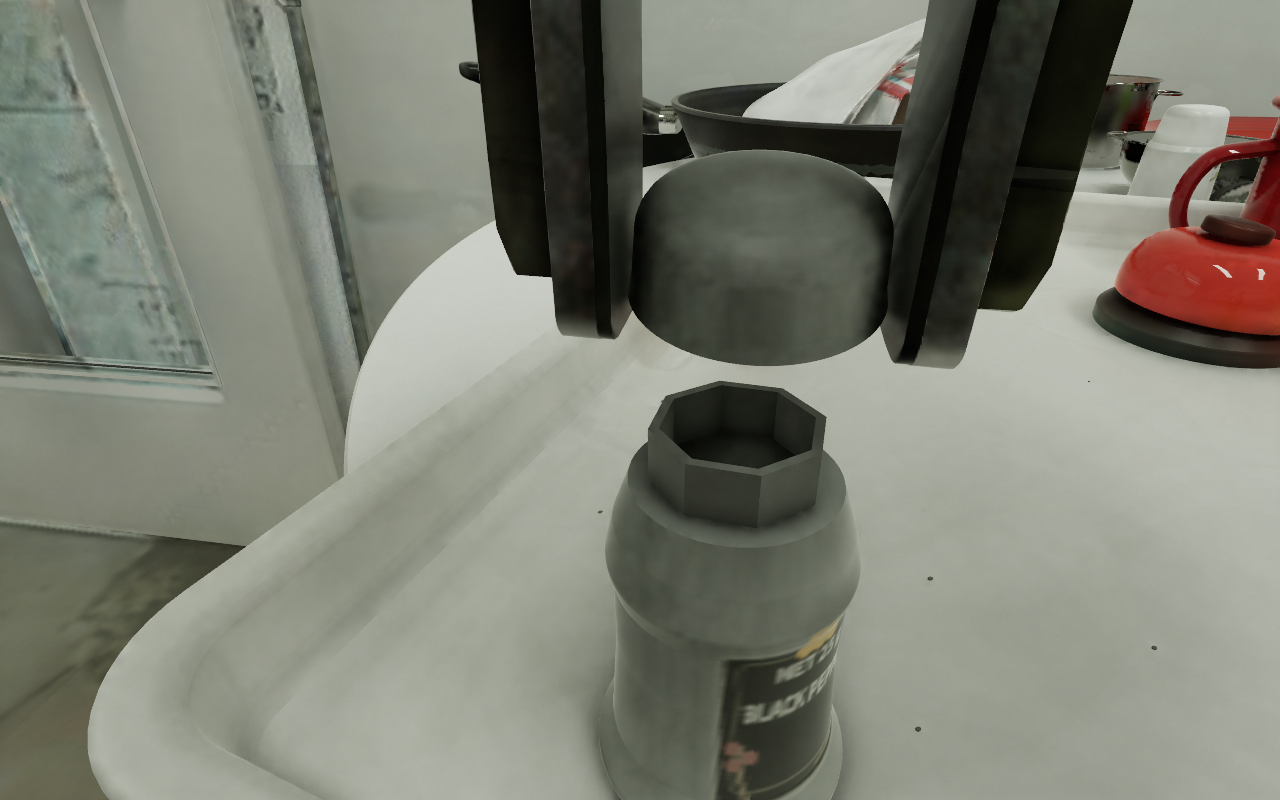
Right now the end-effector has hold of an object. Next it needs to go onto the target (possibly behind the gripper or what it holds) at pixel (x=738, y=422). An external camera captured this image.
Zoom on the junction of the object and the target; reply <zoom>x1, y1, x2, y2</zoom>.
<zoom>490, 0, 1070, 580</zoom>
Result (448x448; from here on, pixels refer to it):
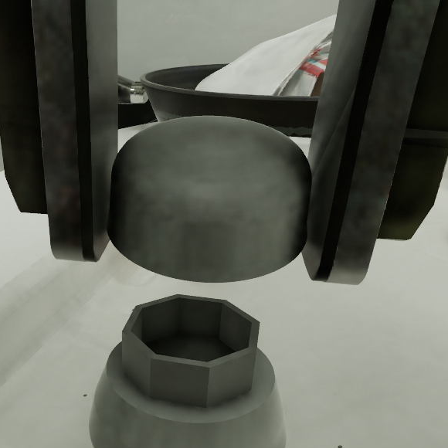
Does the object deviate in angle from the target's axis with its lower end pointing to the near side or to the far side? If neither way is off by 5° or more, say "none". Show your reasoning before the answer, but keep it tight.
If it were straight, the object would be seen about 70° from end-on
It's seen about 58° from end-on
Its tail end leans 70 - 58 = 12° to the near side, so its lower end points to the far side
So: far side
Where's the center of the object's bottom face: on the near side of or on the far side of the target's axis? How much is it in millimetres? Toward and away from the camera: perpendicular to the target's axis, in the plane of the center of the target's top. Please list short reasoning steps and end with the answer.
Lower end at [204, 221], target at [191, 326]
Gap along the axis ≈ 20.4 mm
Pushed straight on, it lands at [197, 331]
Its miss has a component of 4.3 px to the near side
Scale that way ≈ 2.93 px/mm
Offset = 4.3 / 2.93 = 1.5 mm
So: near side, 1.5 mm
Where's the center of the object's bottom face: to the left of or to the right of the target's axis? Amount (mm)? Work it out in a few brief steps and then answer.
Lower end at [204, 221], target at [191, 326]
Gap along the axis ≈ 20.4 mm
Pushed straight on, it lands at [197, 331]
Its miss has a component of 5.5 px right
Scale that way ≈ 5.68 px/mm
Offset = 5.5 / 5.68 = 1.0 mm
So: right, 1.0 mm
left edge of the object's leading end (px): [107, 215]
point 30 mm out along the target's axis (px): [202, 157]
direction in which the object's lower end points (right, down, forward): [0.03, 0.75, 0.66]
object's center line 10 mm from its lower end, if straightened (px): [209, 157]
